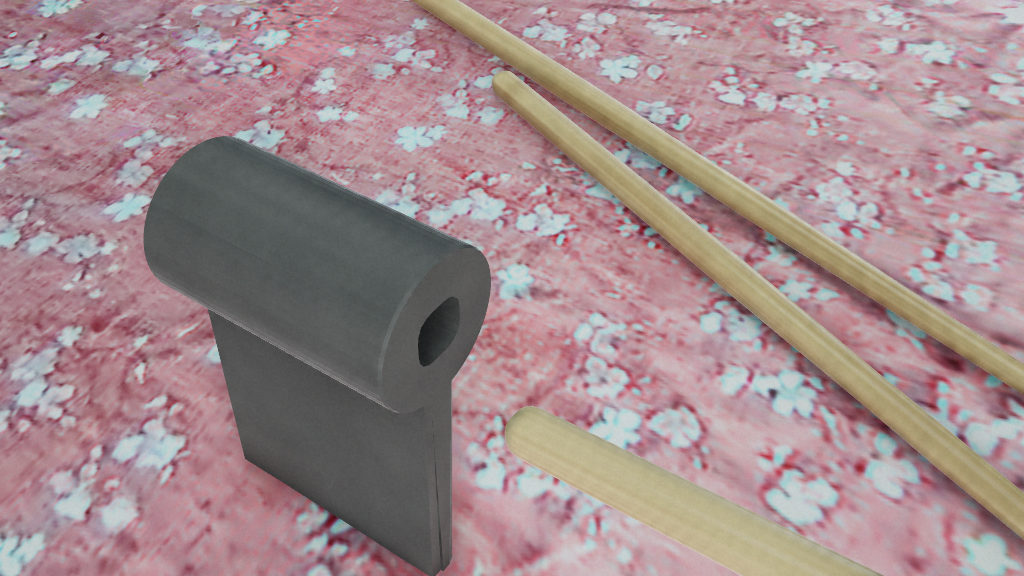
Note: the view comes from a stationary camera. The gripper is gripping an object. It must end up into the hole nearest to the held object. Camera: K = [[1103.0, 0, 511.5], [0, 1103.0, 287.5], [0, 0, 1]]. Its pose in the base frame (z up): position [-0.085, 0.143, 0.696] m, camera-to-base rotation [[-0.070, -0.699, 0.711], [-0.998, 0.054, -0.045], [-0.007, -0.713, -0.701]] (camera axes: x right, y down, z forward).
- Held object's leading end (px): (512, 424)
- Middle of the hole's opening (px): (439, 331)
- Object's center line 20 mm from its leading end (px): (630, 484)
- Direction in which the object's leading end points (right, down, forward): [-0.78, -0.33, 0.53]
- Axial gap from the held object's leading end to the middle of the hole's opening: 16.5 mm
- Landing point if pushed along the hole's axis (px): (421, 375)
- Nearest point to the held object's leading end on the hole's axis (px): (532, 378)

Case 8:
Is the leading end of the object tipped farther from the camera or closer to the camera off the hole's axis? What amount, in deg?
8° farther

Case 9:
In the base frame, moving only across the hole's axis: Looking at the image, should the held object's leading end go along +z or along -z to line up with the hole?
+z

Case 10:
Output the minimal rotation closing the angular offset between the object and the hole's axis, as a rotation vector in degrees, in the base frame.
[6, -5, 4]

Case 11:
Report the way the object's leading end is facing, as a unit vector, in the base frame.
[0.66, 0.74, -0.13]

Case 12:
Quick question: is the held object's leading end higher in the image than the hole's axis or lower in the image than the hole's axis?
Lower

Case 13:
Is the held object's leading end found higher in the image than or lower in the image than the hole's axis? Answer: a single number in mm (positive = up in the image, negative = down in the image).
-7.1

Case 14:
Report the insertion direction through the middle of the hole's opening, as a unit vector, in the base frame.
[0.62, 0.79, 0.00]

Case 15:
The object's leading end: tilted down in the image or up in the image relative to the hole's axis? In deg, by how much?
1° down
